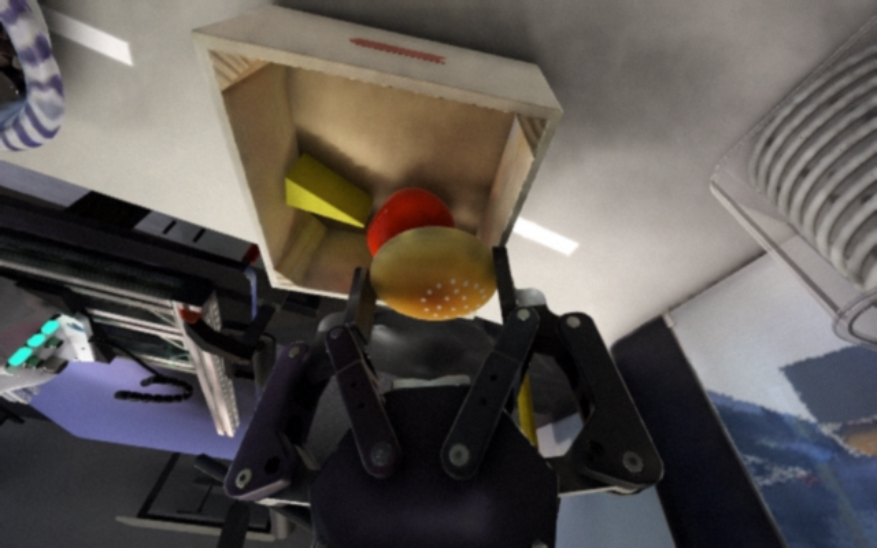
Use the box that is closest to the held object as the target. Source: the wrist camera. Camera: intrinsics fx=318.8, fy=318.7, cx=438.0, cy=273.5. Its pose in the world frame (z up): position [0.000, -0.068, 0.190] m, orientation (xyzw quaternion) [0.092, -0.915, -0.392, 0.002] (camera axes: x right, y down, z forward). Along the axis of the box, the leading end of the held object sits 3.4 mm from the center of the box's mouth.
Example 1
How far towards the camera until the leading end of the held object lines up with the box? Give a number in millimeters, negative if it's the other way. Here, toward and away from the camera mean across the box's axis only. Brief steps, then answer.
Leading end at (434, 271), box at (379, 222)
Gap along the axis ≈ 3.4 mm
Pushed straight in, it lands at (435, 267)
Its miss has a component of 32.3 px away from the camera
Scale that way ≈ 1.41 px/mm
Offset = 32.3 / 1.41 = 22.9 mm
Final answer: 22.9

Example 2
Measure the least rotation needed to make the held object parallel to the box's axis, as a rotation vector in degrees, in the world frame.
[2, 5, 0]

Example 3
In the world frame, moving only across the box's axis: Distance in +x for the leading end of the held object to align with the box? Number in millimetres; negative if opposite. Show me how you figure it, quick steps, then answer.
Move right ≈ -33.6 mm, along [-1.00, 0.04, 0.00]
Move away from the camera ≈ -23.0 mm, along [0.04, 1.00, 0.00]
x: -33.6 × -1.0 + -23.0 × 0.04 = 32.7 mm
Final answer: 32.7

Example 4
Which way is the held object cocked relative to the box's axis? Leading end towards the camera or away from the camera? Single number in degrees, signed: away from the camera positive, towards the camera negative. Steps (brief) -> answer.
Leading end at (434, 271)
10 mm back along its center line: (434, 285)
If it were straight, that would be at (433, 285)
The difference has a component of 0.5 px away from the camera
At about 1.26 px/mm, that's 0.5 / 1.26 = 0.4 mm
Its rear end leans asin(0.4 / 10) = 2° that way, so its leading end points towards the camera
Final answer: -2

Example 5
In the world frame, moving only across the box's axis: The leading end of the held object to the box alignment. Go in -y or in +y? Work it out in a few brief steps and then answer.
Move right ≈ -33.6 mm, along [-1.00, 0.04, 0.00]
Move away from the camera ≈ -23.0 mm, along [0.04, 1.00, 0.00]
y: -33.6 × 0.04 + -23.0 × 1.0 = -24.3 mm
Final answer: -y

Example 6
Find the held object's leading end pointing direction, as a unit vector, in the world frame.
[0.08, -0.04, -1.00]
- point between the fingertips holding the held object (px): (433, 260)
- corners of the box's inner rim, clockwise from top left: (207, 47), (550, 120), (469, 314), (276, 283)
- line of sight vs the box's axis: 39 deg
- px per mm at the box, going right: 2.0
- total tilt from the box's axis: 5 deg
